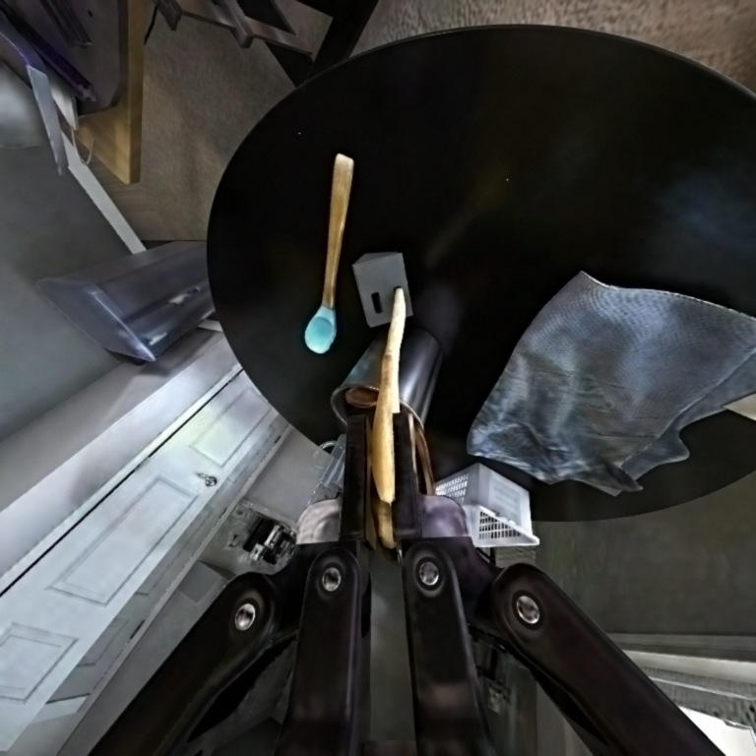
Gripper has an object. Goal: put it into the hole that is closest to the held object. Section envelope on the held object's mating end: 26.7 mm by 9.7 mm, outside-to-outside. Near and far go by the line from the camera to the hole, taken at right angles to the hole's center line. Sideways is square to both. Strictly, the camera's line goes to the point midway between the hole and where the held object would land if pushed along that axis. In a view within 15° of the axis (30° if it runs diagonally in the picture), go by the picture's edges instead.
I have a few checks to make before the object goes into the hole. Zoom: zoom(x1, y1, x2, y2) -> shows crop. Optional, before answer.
zoom(360, 240, 460, 340)
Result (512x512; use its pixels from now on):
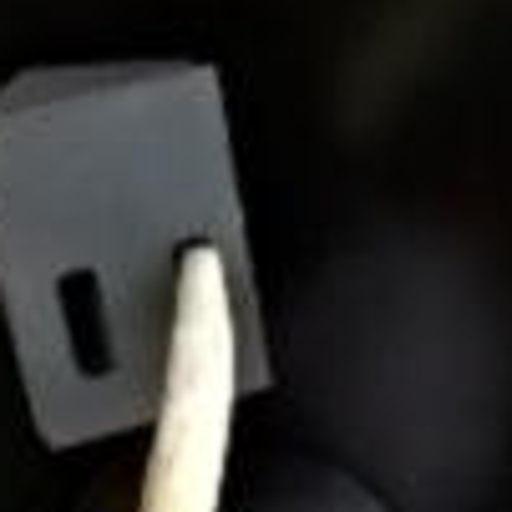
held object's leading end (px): [207, 298]
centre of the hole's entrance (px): [201, 292]
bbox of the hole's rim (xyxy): [173, 237, 227, 346]
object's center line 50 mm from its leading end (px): [202, 353]
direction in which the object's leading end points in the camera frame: [0.10, -0.51, 0.85]
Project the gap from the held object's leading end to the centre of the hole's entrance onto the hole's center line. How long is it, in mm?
Can't tell exactly from this far: about 3 to 39 mm. A closer look would help.
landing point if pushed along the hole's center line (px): [199, 294]
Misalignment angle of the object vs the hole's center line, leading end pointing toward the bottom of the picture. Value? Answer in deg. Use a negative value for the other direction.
-12
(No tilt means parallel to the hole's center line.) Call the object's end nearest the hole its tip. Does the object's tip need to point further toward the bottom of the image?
Yes
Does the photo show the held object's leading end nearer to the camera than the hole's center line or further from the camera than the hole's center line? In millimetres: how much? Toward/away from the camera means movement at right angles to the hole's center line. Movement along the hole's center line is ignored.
0 mm
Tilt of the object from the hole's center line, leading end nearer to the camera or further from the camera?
further
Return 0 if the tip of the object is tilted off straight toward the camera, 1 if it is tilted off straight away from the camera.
1
